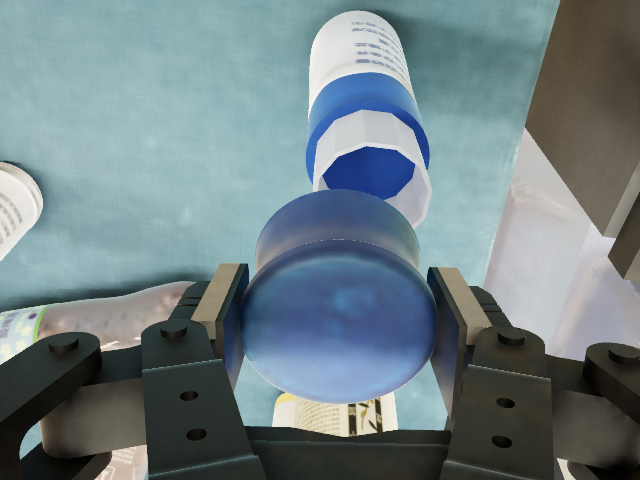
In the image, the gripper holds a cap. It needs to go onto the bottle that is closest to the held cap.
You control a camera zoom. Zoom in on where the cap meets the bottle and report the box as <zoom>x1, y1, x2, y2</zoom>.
<zoom>130, 120, 490, 480</zoom>
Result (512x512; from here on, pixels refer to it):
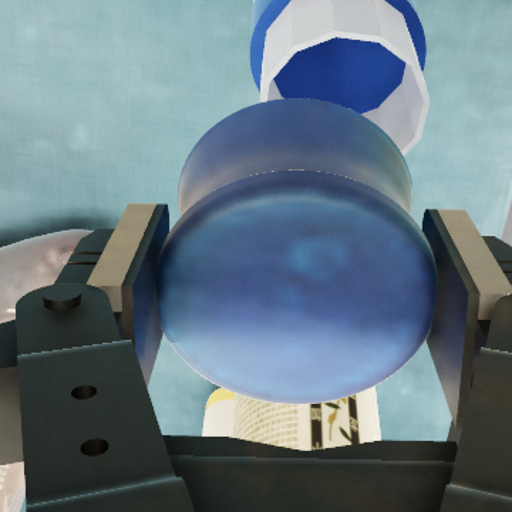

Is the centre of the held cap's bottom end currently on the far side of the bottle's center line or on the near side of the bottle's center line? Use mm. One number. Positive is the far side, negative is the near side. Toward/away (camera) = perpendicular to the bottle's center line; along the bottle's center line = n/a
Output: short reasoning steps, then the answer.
Leading end at (295, 201), bottle at (343, 110)
Gap along the axis ≈ 34.1 mm
Pushed straight on, it lands at (294, 118)
Its miss has a component of 4.6 px to the far side
Scale that way ≈ 3.77 px/mm
Offset = 4.6 / 3.77 = 1.2 mm
Answer: +1.2

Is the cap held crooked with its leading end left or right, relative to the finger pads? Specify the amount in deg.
0 degrees

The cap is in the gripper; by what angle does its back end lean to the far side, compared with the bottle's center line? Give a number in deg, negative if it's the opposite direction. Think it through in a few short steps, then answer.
Leading end at (295, 201)
30 mm back along its center line: (295, 300)
If it were straight, that would be at (295, 301)
The difference has a component of 1.3 px to the near side
At about 4.49 px/mm, that's 1.3 / 4.49 = 0.3 mm
Its back end leans asin(0.3 / 30) = 1° that way, so its leading end points to the far side
Answer: -1

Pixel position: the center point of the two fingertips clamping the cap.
(295, 265)

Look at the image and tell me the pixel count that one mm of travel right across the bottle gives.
4.3

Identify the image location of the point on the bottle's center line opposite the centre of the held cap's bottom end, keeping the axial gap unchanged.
(352, 192)
